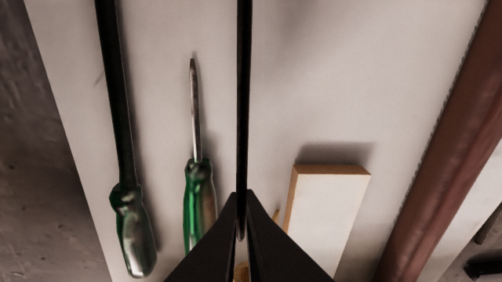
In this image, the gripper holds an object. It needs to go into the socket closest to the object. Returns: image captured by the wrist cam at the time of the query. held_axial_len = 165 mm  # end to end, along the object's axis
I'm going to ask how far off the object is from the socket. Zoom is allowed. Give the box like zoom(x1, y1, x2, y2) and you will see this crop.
zoom(190, 170, 300, 280)
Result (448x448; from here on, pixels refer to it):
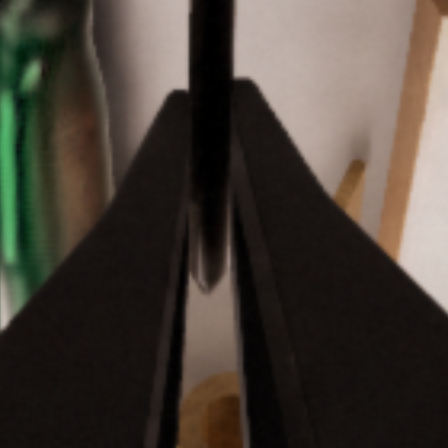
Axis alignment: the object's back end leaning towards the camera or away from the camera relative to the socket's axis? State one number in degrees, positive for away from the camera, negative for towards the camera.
6
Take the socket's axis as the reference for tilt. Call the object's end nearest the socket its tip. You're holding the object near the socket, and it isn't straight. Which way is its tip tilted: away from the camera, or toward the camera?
toward
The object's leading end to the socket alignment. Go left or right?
right
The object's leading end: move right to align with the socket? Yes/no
yes
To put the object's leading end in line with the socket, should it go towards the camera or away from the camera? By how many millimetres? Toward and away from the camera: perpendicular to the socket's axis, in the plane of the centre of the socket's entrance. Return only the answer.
6.8 mm towards
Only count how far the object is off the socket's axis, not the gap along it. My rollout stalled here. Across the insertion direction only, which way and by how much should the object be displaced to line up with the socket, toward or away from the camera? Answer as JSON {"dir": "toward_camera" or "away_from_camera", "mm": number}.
{"dir": "toward_camera", "mm": 6.8}
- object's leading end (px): (207, 290)
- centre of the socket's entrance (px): (230, 425)
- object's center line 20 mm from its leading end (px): (209, 184)
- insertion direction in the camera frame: [-0.04, 0.92, 0.38]
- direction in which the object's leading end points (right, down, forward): [-0.03, 0.96, 0.29]
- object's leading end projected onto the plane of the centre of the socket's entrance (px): (205, 382)
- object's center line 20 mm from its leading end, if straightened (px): (209, 193)
